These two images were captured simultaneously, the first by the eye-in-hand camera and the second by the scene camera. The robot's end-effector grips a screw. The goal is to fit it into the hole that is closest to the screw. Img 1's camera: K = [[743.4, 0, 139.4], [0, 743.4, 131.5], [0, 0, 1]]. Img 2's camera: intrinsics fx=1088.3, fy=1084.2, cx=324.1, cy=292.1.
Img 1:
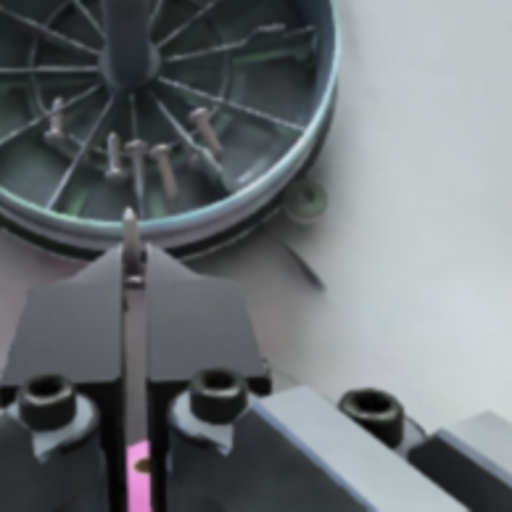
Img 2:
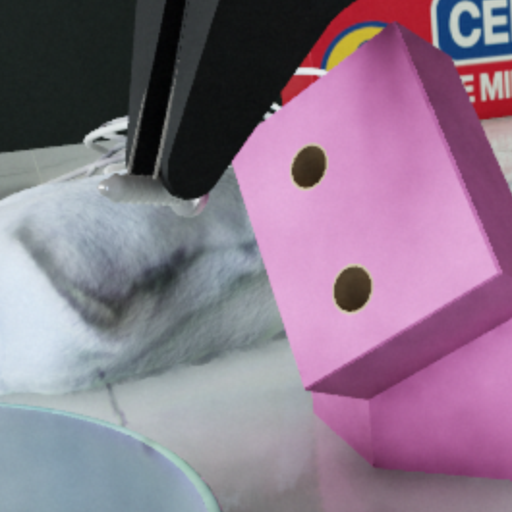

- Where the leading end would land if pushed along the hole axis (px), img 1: (151, 480)
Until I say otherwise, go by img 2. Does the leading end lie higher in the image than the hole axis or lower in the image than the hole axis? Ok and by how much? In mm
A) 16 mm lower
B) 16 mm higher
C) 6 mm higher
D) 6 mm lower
C
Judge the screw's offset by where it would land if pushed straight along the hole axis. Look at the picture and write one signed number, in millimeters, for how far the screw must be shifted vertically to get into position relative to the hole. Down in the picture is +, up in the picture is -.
+6 mm
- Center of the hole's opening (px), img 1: (151, 465)
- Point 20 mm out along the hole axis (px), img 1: (142, 360)
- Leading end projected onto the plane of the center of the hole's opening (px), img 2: (360, 247)
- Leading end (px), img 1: (135, 292)
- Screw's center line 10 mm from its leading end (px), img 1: (131, 236)
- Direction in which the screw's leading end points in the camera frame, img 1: [0.09, 0.98, -0.19]
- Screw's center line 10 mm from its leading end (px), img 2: (134, 189)
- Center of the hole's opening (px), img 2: (352, 288)
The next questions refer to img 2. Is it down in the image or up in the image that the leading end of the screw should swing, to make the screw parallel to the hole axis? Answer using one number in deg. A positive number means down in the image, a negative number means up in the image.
11
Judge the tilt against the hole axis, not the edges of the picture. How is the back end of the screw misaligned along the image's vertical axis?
Tilted down
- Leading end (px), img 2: (196, 192)
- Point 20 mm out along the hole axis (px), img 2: (264, 263)
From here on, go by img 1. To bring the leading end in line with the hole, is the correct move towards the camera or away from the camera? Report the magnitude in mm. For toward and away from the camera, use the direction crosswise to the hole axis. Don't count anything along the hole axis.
6 mm away
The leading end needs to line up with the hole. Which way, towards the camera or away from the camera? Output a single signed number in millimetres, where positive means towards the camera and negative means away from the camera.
-6
